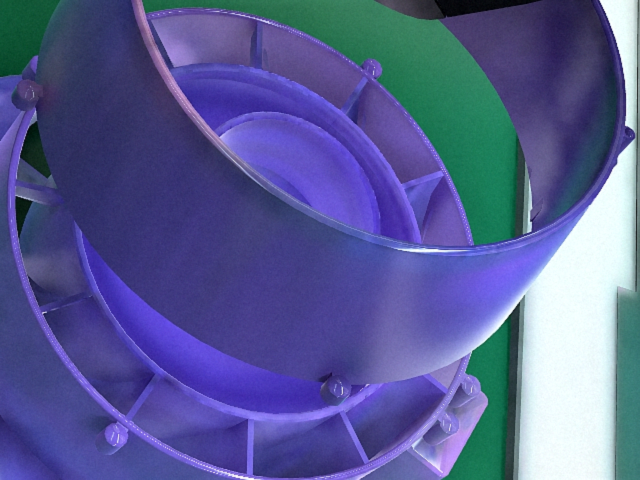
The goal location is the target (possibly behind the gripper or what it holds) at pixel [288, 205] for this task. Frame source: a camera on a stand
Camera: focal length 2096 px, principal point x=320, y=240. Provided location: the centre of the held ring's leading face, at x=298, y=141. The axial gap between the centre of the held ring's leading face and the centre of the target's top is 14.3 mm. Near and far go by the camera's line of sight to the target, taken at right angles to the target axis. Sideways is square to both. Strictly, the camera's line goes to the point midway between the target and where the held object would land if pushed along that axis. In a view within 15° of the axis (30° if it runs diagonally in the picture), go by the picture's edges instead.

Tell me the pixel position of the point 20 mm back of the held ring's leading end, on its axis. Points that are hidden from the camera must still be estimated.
x=332, y=92

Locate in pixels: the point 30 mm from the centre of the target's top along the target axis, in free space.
x=347, y=151

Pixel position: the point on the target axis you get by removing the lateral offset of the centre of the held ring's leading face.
x=315, y=180

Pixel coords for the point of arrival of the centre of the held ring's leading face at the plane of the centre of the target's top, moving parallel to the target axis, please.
x=271, y=167

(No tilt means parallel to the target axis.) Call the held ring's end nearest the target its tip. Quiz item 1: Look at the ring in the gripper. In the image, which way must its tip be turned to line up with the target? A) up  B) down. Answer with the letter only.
A

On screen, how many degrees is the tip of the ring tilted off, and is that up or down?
7°, down

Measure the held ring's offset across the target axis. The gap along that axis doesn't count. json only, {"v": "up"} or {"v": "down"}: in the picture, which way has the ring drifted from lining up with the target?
{"v": "up"}

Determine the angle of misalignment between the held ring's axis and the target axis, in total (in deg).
8
